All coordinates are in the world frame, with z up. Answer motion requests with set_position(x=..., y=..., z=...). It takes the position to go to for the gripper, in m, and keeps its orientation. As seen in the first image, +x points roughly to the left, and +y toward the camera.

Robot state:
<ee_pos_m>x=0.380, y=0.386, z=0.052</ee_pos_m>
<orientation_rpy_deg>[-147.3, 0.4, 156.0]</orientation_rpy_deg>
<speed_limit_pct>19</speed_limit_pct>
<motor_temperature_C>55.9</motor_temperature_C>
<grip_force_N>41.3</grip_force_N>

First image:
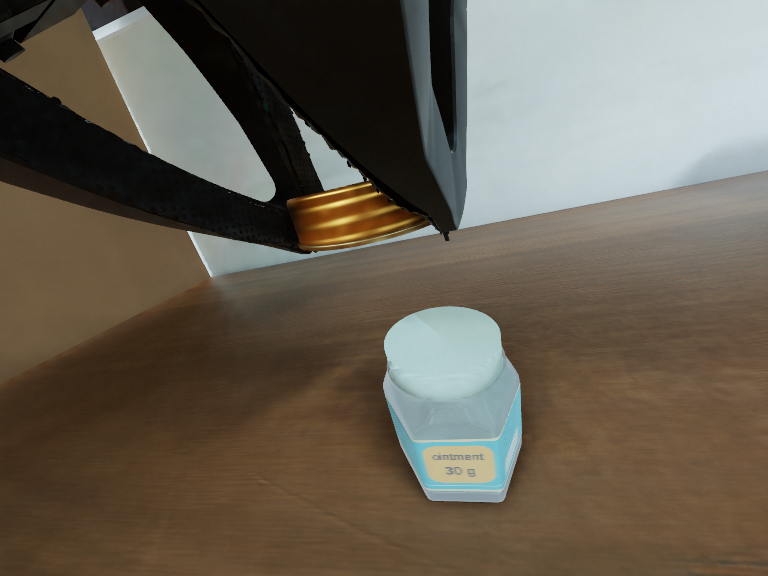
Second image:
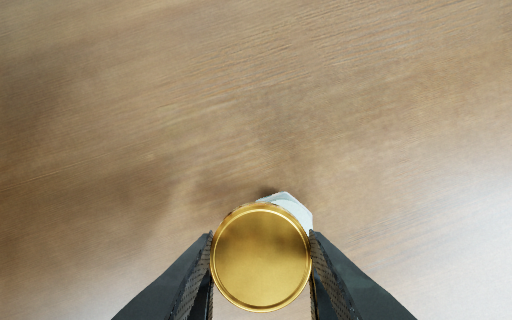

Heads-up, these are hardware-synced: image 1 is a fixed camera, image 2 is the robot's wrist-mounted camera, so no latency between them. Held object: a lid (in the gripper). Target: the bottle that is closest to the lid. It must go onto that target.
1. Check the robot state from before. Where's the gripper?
x=0.380, y=0.386, z=0.052
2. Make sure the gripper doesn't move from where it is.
set_position(x=0.380, y=0.386, z=0.052)
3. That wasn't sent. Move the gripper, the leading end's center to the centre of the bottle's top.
set_position(x=0.368, y=0.389, z=0.017)
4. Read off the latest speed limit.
19%
